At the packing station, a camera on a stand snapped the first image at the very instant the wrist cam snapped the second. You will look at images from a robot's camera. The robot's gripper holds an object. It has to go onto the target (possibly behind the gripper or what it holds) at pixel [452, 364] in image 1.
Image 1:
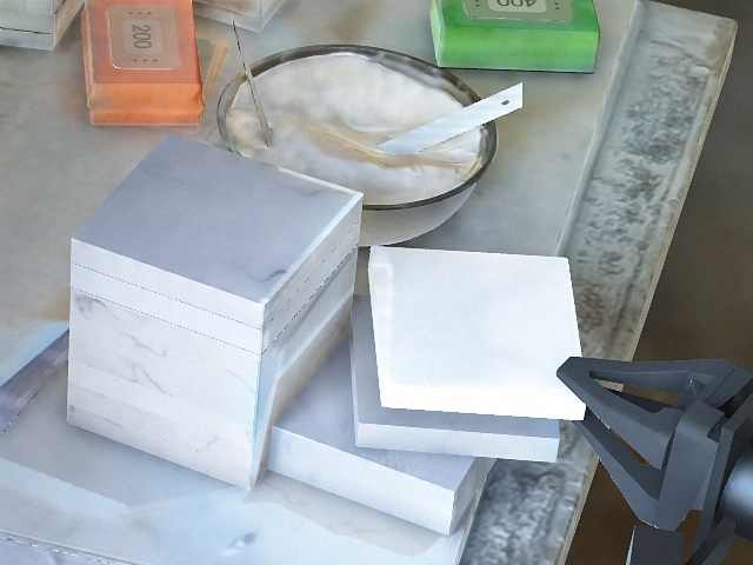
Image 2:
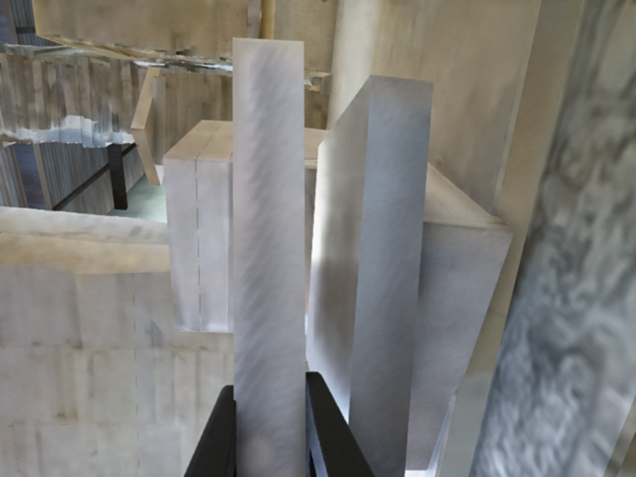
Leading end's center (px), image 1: (473, 342)
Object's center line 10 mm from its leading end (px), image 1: (475, 327)
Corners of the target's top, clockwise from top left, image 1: (349, 294), (546, 305), (561, 438), (352, 427)
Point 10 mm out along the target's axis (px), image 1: (454, 348)
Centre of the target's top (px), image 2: (326, 262)
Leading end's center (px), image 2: (289, 259)
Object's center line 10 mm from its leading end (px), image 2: (259, 260)
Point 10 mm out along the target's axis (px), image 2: (298, 261)
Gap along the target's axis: 13.5 mm
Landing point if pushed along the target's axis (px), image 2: (330, 261)
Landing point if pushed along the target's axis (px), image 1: (470, 364)
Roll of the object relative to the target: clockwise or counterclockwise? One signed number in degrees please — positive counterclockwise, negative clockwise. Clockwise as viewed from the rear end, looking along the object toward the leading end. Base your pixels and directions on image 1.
2
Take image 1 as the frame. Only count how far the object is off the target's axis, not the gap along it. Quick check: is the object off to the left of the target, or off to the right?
It's off to the right.
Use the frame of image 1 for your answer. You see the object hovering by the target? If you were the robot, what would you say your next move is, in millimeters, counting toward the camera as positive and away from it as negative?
+2.1 mm
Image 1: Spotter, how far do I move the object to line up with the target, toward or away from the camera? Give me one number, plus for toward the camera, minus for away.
+2.1 mm
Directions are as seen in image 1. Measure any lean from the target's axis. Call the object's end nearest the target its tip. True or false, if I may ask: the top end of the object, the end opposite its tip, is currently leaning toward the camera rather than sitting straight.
True
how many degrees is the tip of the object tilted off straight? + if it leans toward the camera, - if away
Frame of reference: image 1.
-4°
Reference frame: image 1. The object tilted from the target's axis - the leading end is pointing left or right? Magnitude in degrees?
Left, 1 deg
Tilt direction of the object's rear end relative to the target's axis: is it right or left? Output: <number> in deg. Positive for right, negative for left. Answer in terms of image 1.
1
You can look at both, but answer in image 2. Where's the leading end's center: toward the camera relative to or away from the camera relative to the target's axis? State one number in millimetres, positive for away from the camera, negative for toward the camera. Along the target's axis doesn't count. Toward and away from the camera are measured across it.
-8.7
